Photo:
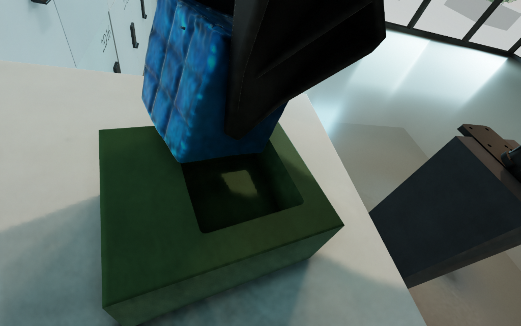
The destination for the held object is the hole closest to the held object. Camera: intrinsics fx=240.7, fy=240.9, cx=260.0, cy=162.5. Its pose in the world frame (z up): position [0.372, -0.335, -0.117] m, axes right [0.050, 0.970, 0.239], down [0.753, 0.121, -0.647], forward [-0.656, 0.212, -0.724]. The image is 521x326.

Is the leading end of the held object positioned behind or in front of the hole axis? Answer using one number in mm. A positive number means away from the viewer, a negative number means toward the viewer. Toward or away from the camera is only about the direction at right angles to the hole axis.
20.6
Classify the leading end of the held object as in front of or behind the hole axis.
behind
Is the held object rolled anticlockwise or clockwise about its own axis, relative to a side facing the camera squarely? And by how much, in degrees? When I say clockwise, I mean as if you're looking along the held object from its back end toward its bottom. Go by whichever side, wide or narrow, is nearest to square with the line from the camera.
anticlockwise, 35°
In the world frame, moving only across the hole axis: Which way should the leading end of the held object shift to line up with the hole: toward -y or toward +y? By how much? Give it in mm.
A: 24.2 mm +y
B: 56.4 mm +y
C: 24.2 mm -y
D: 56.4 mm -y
A
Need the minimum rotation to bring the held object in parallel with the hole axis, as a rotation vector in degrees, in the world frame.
[11, 12, 0]
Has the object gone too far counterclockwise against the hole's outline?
Yes
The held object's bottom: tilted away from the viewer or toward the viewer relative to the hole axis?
toward
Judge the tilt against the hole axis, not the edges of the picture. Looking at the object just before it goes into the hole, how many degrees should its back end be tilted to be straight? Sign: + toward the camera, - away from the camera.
+13°
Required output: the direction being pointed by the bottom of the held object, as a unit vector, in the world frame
[0.20, -0.19, -0.96]
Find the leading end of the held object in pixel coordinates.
(203, 127)
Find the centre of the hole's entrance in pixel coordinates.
(238, 170)
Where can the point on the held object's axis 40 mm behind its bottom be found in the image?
(224, 65)
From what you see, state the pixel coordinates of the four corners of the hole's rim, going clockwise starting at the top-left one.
(173, 138), (263, 129), (307, 205), (199, 235)
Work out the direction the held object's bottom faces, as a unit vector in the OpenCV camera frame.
[-0.40, 0.75, 0.52]
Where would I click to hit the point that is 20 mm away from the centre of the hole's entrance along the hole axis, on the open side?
(244, 148)
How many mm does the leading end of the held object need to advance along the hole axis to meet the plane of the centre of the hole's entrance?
10.9 mm
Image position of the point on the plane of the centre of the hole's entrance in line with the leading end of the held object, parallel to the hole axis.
(201, 140)
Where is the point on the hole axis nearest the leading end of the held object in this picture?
(241, 159)
